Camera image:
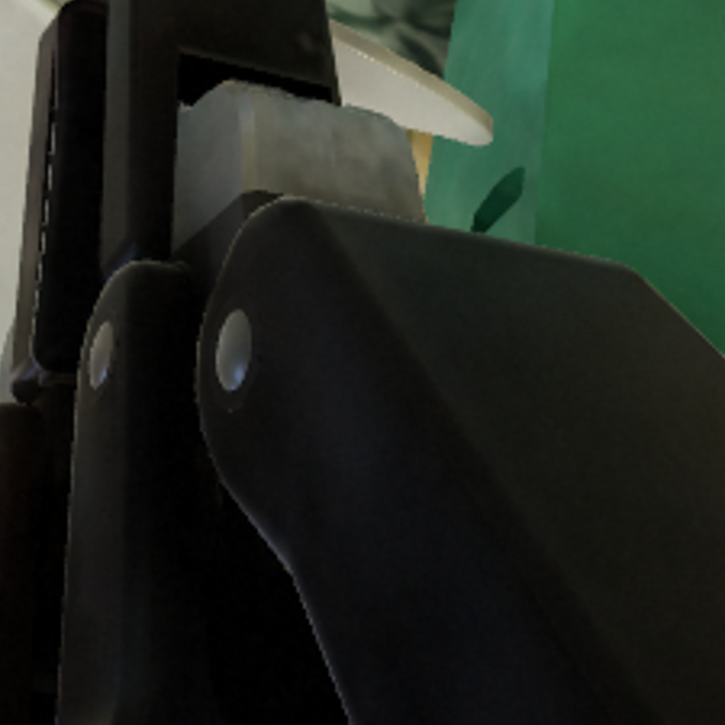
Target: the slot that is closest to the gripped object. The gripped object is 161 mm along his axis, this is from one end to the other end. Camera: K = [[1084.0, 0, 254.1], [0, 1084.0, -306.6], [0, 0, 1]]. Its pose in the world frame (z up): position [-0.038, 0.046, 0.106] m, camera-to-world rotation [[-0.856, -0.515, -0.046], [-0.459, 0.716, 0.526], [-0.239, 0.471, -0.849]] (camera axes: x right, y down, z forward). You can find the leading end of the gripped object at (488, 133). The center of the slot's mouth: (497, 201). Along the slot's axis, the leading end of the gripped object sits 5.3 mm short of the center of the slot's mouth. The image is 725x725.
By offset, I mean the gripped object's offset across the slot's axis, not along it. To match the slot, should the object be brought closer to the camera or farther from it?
Farther
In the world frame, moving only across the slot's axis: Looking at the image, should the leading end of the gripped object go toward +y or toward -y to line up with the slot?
+y
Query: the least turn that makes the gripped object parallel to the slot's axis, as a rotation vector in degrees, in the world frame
[-1, 7, 9]
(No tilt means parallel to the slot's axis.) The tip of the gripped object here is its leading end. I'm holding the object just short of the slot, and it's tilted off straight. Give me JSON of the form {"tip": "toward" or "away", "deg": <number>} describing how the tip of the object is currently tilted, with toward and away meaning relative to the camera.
{"tip": "away", "deg": 11}
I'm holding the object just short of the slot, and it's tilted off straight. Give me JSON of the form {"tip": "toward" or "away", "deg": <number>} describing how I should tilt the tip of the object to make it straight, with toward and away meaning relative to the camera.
{"tip": "toward", "deg": 11}
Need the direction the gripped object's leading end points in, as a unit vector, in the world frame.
[-0.99, 0.01, -0.12]
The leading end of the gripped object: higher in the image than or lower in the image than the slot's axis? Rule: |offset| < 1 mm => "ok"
higher
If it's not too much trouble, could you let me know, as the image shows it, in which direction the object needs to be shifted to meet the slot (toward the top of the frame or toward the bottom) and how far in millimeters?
Toward the bottom of the frame, 6.7 mm
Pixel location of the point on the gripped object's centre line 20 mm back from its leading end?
(341, 63)
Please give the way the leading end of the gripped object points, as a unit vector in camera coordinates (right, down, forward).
[0.87, 0.46, 0.15]
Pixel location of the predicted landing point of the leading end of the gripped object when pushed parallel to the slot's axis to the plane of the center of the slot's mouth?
(530, 152)
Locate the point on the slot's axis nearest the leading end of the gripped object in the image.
(456, 183)
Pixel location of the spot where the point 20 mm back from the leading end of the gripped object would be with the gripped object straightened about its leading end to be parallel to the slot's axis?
(331, 62)
